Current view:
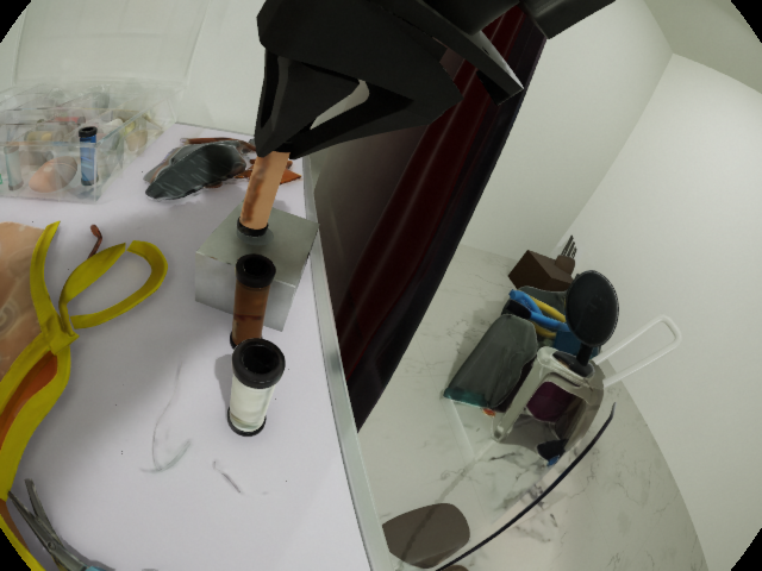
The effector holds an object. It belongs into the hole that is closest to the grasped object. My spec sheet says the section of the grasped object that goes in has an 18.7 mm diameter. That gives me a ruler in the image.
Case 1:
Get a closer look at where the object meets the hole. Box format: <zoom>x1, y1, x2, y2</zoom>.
<zoom>200, 130, 350, 280</zoom>
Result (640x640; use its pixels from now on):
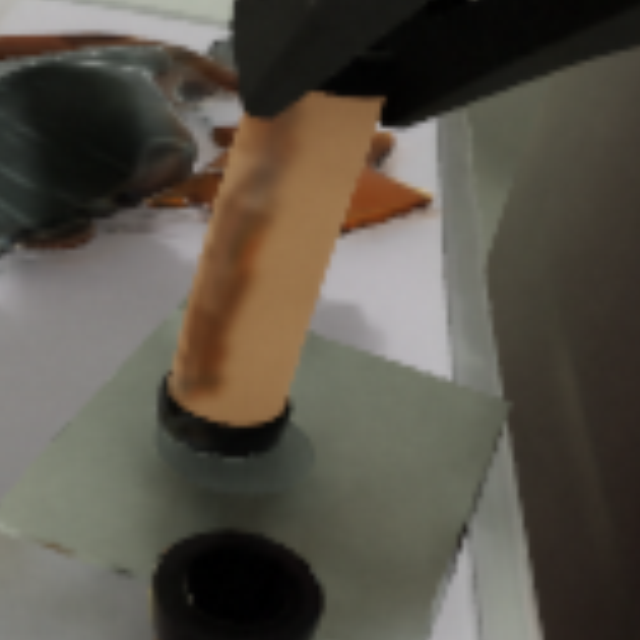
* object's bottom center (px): (219, 422)
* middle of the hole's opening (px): (235, 444)
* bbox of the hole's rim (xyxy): [155, 398, 314, 494]
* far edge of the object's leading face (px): (227, 388)
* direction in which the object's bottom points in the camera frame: [-0.40, 0.74, 0.54]
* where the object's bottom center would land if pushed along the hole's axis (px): (214, 450)

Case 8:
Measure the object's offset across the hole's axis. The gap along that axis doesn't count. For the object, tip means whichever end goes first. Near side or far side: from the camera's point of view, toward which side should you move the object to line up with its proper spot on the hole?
Far side

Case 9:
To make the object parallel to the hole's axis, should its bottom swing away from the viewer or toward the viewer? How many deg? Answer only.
away, 1.9 degrees

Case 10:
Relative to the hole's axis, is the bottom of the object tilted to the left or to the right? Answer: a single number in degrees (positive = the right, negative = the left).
-1.0

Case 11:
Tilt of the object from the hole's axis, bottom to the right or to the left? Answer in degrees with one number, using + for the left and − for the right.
1.0
